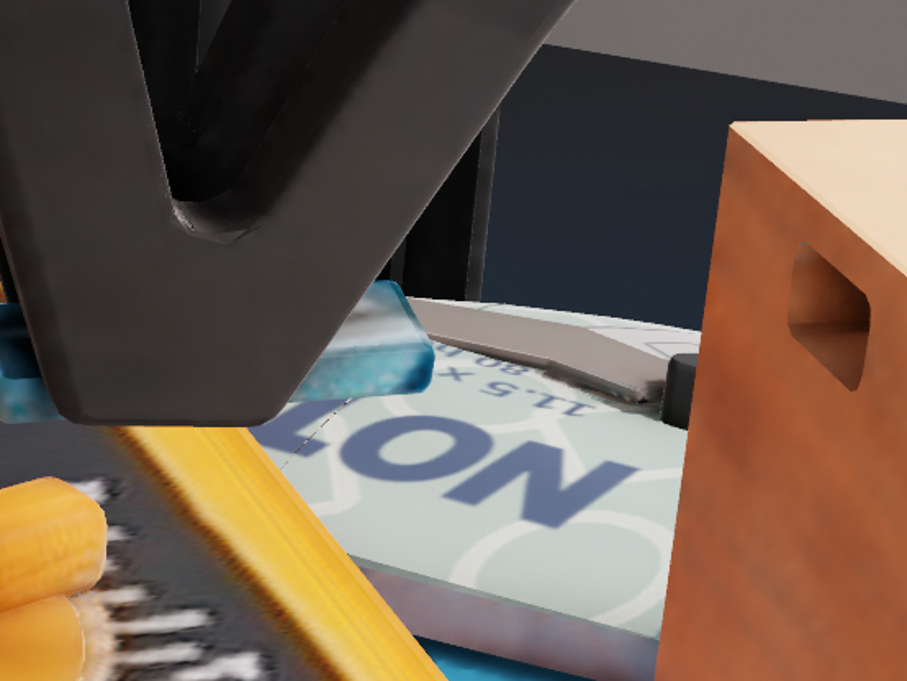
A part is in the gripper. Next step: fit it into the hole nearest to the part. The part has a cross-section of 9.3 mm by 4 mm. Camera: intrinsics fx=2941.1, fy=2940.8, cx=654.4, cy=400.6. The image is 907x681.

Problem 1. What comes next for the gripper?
Turn the part 10 deg counterclockwise, as seen from its back end. Then guide it straight in.
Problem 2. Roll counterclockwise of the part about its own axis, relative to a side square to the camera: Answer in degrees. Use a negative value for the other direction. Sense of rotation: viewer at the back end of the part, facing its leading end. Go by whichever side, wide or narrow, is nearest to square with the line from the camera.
-35
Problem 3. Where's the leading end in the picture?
(416, 335)
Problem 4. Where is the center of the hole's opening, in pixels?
(827, 315)
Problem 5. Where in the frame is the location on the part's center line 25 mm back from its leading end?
(48, 359)
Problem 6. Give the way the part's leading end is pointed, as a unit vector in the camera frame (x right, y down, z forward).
[0.92, -0.07, 0.39]
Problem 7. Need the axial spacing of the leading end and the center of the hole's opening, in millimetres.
31 mm
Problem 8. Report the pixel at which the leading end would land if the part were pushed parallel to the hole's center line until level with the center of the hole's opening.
(831, 316)
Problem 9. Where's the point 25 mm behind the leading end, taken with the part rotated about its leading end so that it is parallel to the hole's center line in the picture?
(47, 352)
